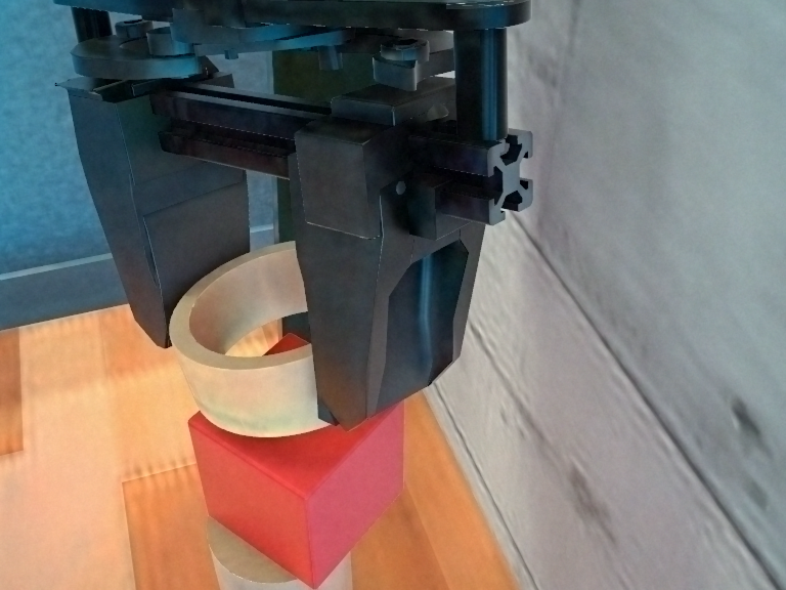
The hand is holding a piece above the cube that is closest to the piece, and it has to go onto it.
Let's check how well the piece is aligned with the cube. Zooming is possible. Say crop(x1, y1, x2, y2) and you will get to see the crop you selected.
crop(120, 220, 490, 590)
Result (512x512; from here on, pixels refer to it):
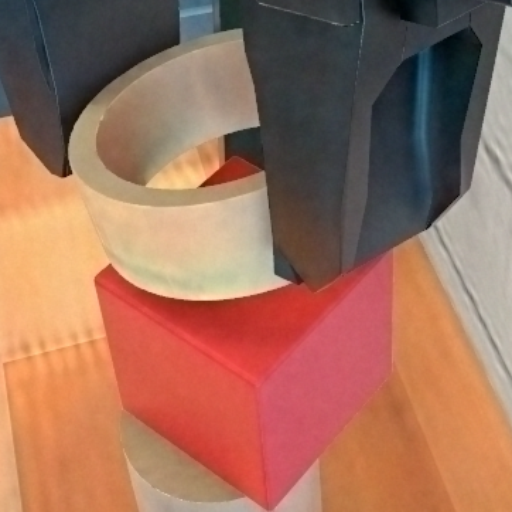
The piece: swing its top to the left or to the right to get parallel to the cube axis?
right
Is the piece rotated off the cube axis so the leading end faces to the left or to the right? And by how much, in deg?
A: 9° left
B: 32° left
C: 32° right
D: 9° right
D
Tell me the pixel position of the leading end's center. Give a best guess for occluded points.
[249, 196]
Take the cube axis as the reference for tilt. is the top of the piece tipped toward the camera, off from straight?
no
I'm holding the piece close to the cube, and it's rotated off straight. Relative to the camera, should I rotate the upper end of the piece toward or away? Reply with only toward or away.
toward
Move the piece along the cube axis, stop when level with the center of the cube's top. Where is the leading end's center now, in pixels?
[251, 223]
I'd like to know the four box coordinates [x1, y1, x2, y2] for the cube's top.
[88, 150, 397, 388]
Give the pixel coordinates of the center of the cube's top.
[245, 258]
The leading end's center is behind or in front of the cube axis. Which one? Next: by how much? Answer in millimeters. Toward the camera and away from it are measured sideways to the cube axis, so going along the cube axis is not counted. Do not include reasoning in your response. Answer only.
6 mm behind
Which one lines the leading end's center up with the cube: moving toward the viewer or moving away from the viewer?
toward
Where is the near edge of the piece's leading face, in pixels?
[255, 295]
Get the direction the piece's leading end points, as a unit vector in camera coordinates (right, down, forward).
[0.19, 0.82, 0.54]
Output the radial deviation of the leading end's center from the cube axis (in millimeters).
6
